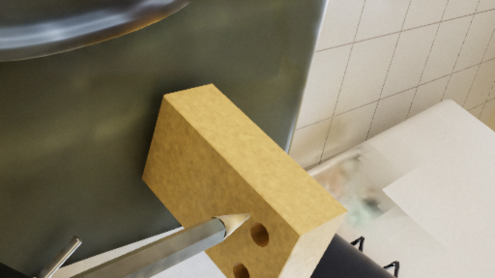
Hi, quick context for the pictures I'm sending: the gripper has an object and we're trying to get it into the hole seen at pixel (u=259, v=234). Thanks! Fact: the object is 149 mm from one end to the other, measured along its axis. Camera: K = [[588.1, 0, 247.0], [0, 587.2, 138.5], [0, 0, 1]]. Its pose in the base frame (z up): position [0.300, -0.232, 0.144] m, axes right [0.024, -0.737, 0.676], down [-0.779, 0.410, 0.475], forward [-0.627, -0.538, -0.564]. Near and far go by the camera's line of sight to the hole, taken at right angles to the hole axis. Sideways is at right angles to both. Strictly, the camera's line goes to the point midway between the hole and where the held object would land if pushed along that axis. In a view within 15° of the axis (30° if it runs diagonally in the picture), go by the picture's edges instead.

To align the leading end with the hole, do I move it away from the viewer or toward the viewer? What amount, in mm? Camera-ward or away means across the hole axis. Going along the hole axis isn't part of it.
away, 8.9 mm
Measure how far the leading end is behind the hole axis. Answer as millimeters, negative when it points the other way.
-8.9
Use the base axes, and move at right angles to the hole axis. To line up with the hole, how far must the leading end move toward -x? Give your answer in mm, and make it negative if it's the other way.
10.7
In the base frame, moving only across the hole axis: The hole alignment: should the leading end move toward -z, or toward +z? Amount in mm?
-z, 0.4 mm
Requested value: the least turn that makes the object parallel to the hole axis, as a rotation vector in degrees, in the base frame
[-9, 2, 11]
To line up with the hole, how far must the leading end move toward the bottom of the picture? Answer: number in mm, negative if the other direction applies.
6.4
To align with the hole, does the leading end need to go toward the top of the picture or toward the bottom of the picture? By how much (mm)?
down, 6.4 mm
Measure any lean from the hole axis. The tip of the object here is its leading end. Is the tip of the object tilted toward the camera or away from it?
away
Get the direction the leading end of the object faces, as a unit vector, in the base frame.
[-0.39, -0.90, -0.17]
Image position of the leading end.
(249, 214)
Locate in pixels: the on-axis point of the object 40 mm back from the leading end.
(153, 259)
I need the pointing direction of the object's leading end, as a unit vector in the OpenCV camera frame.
[0.54, -0.14, 0.83]
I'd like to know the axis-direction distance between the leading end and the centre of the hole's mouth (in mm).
7.4 mm
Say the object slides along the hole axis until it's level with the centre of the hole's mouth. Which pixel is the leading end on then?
(267, 206)
